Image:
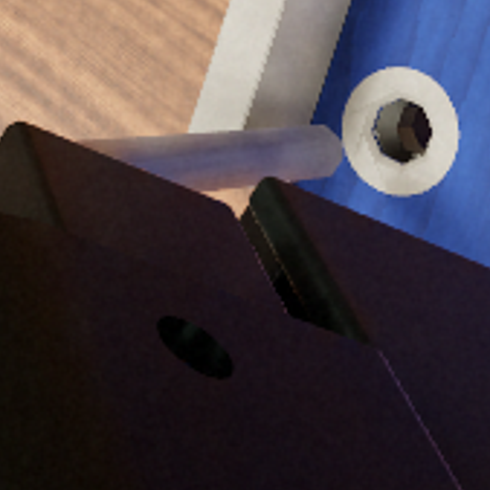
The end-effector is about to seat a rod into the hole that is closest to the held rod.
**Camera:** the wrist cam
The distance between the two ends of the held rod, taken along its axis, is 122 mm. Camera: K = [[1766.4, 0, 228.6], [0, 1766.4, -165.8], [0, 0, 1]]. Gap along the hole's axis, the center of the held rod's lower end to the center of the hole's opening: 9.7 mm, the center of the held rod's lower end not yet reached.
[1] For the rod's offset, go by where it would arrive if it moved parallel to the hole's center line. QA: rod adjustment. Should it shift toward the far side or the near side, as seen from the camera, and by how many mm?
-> Near side, 6 mm
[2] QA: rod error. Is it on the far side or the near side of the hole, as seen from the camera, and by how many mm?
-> Far side, 6 mm
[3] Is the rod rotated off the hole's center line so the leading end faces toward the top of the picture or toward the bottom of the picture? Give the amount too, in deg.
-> Down, 1°
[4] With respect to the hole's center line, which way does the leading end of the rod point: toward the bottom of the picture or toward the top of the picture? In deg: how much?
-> Down, 1°
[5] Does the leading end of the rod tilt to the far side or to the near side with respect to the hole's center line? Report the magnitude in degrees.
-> Far side, 1°
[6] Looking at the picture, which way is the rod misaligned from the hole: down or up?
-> Down
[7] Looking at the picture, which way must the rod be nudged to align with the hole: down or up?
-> Up
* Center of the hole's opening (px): (399, 131)
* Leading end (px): (333, 150)
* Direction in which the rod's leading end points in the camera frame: [0.47, 0.12, 0.87]
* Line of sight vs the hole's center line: 24°
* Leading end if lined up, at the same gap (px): (370, 134)
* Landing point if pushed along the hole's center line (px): (362, 146)
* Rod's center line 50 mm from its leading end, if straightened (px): (142, 176)
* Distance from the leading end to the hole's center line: 0.006 m
